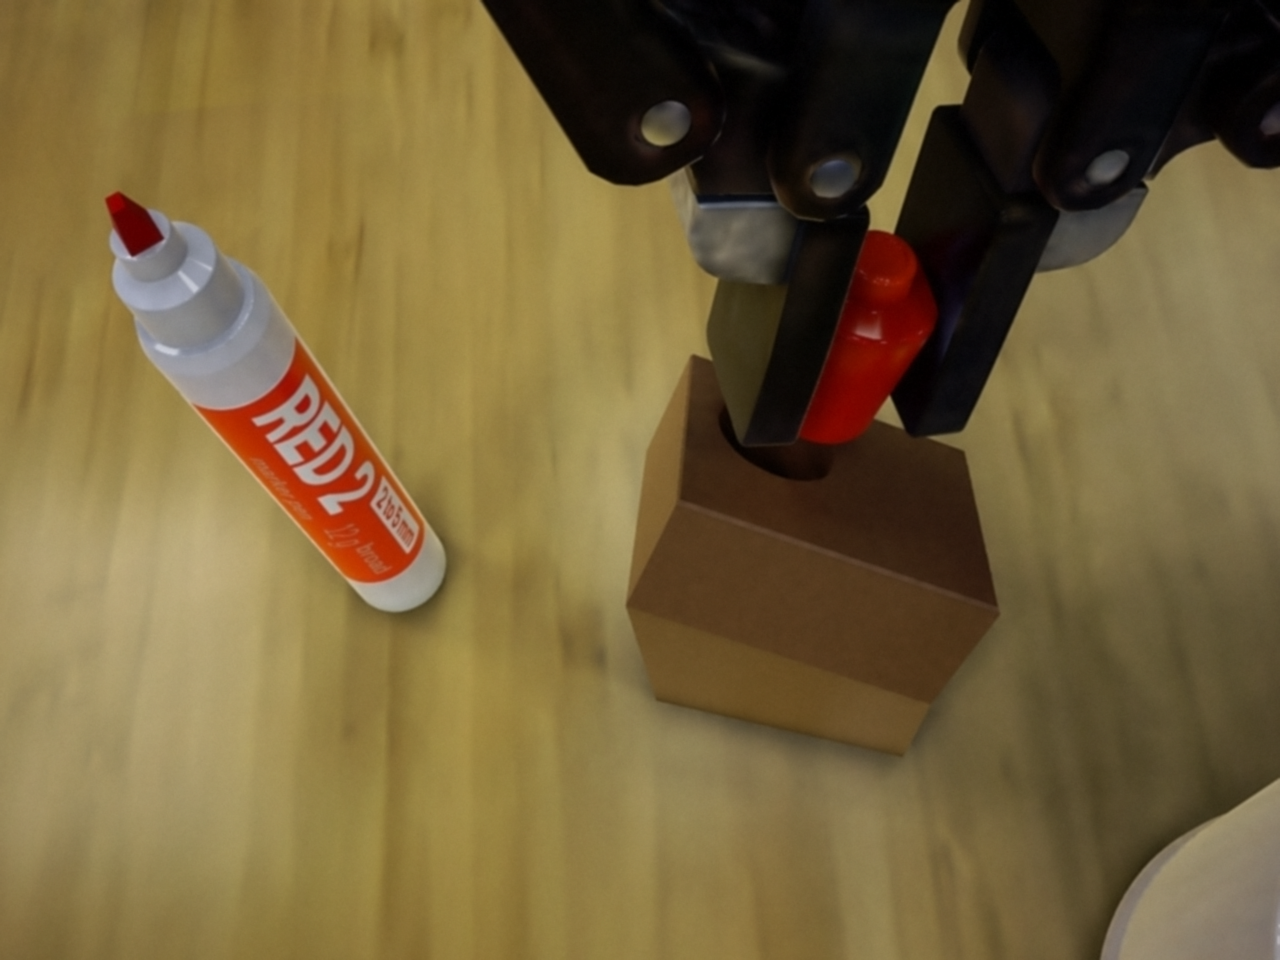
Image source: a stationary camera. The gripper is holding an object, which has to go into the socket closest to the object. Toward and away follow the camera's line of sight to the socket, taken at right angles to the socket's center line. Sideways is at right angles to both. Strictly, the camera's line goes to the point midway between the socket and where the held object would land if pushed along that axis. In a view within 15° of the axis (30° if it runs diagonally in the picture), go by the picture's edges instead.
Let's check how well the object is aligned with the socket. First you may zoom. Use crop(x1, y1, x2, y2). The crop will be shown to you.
crop(580, 170, 1010, 600)
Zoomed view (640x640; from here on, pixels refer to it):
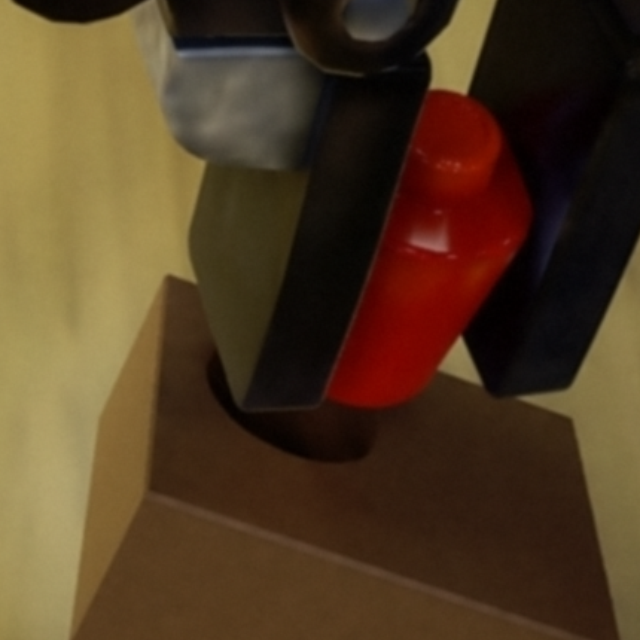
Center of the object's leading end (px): [356, 340]
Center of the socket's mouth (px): [292, 399]
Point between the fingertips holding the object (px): [370, 320]
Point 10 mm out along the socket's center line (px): [336, 317]
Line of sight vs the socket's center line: 58.2°
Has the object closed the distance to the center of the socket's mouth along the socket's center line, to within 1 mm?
No
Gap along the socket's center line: 9.1 mm
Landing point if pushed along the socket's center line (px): [315, 413]
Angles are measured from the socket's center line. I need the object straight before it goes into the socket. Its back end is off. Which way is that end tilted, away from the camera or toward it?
Toward the camera.
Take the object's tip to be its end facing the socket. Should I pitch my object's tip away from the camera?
No.
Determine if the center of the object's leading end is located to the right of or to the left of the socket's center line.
Right
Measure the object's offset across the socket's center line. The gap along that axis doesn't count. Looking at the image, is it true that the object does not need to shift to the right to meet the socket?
Yes
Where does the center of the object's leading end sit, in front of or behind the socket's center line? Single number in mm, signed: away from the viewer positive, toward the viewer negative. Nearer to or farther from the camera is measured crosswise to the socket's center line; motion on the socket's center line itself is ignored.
-0.4
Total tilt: 21.5°
